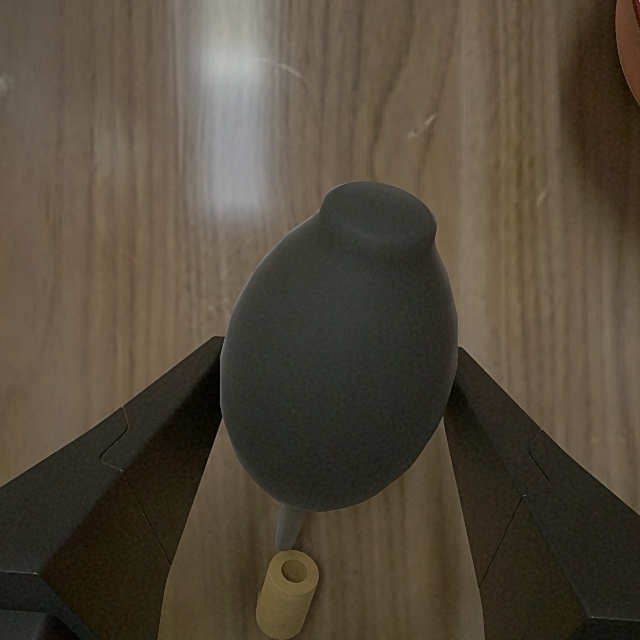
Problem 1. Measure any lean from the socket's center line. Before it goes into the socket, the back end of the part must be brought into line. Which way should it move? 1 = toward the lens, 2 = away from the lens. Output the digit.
2
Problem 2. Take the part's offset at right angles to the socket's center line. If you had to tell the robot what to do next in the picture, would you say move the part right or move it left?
I'd say move it right.
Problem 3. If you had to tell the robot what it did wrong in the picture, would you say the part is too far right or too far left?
I'd say it's too far left.
